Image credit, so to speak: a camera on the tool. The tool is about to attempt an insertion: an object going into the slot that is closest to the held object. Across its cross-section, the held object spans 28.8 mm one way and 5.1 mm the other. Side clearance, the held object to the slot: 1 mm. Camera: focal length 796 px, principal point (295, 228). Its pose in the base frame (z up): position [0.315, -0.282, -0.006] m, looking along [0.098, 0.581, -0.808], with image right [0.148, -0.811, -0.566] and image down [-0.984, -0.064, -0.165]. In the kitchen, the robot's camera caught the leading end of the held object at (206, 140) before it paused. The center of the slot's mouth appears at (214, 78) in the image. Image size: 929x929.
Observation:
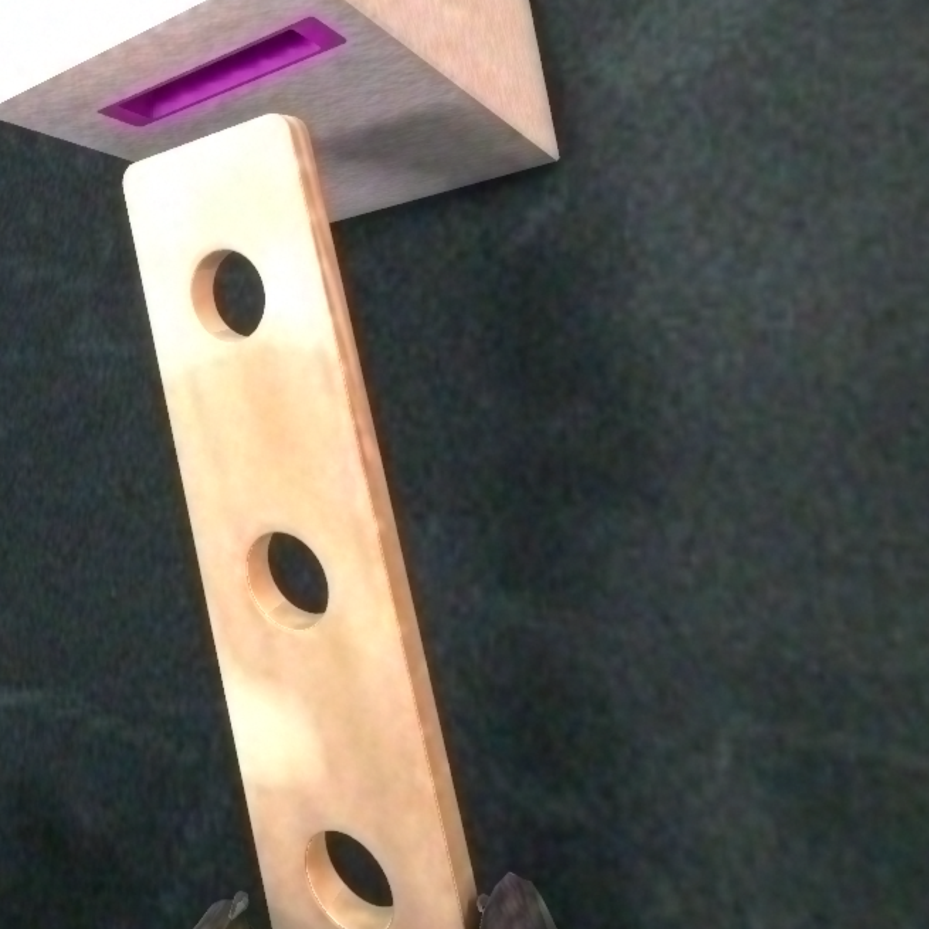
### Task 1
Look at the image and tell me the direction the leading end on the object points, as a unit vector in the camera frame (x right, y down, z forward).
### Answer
[-0.21, -0.97, 0.09]

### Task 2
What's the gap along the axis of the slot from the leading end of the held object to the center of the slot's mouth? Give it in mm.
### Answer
8.9 mm

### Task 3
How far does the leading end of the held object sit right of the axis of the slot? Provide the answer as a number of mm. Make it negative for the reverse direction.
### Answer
-1.7

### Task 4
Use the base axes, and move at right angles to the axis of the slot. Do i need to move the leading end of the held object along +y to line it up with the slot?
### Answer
no

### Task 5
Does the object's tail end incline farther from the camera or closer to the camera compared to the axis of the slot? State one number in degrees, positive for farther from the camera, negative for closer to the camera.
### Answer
9.3

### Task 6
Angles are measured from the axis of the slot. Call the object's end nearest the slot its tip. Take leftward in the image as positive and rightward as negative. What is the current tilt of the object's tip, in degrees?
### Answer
7.6°

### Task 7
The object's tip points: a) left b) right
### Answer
a

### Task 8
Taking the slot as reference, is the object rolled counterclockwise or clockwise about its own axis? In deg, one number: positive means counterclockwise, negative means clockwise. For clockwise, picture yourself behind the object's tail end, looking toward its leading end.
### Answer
-0.2

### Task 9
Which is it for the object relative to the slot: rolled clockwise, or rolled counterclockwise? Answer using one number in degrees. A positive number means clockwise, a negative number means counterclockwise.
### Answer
0.2

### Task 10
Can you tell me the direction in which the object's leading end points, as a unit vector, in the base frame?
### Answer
[0.94, 0.29, 0.21]

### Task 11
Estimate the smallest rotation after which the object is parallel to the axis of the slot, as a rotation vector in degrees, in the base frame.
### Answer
[-3, 11, 0]

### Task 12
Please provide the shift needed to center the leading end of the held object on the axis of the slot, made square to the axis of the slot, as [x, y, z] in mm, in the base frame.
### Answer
[0.4, -1.4, -0.9]
